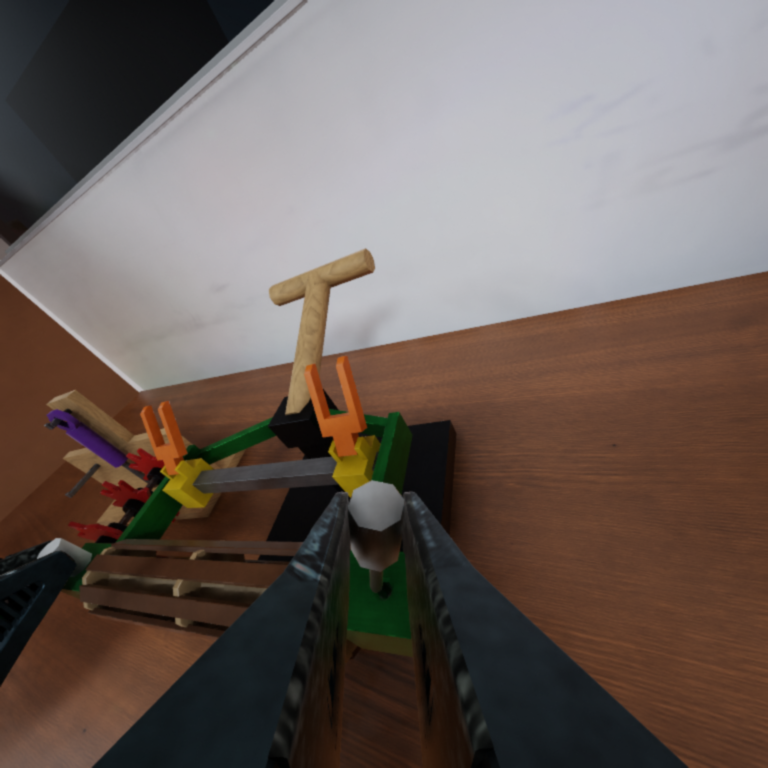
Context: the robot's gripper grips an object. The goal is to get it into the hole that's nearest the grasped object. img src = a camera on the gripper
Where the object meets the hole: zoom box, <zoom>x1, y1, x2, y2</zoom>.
<zoom>290, 540, 410, 660</zoom>
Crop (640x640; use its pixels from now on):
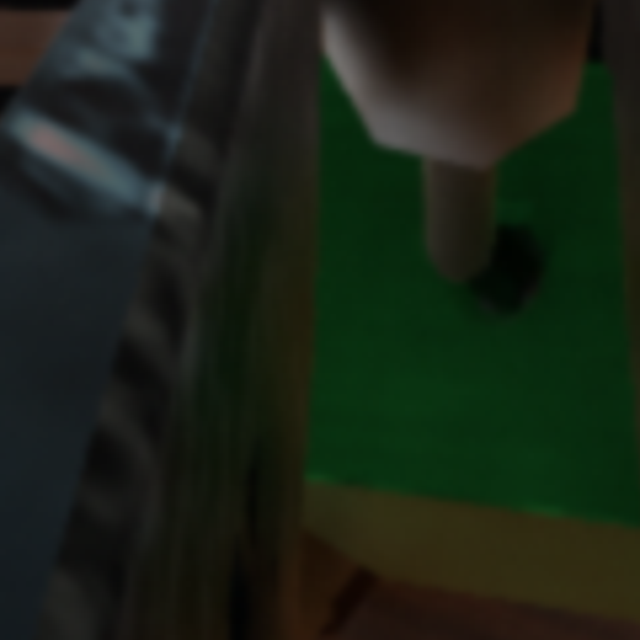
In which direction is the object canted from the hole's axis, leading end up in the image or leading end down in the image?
Down
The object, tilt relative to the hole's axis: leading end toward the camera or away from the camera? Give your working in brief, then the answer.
Leading end at (460, 269)
30 mm back along its center line: (460, 49)
If it were straight, that would be at (238, 70)
The difference has a component of 134.7 px toward the camera
At about 14.18 px/mm, that's 134.7 / 14.18 = 9.5 mm
Its rear end leans asin(9.5 / 30) = 18° that way, so its leading end points away from the camera
Answer: Away
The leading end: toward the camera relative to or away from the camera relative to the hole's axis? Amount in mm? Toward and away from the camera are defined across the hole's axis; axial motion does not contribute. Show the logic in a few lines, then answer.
Leading end at (460, 269), hole at (499, 262)
Gap along the axis ≈ 6.6 mm
Pushed straight in, it lands at (501, 306)
Its miss has a component of 26.7 px toward the camera
Scale that way ≈ 13.15 px/mm
Offset = 26.7 / 13.15 = 2.0 mm
Answer: 2.0 mm toward
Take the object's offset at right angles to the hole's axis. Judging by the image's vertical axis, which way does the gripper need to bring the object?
Up
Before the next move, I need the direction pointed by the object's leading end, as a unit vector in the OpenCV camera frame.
[-0.01, 0.78, 0.62]
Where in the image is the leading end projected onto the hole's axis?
(459, 224)
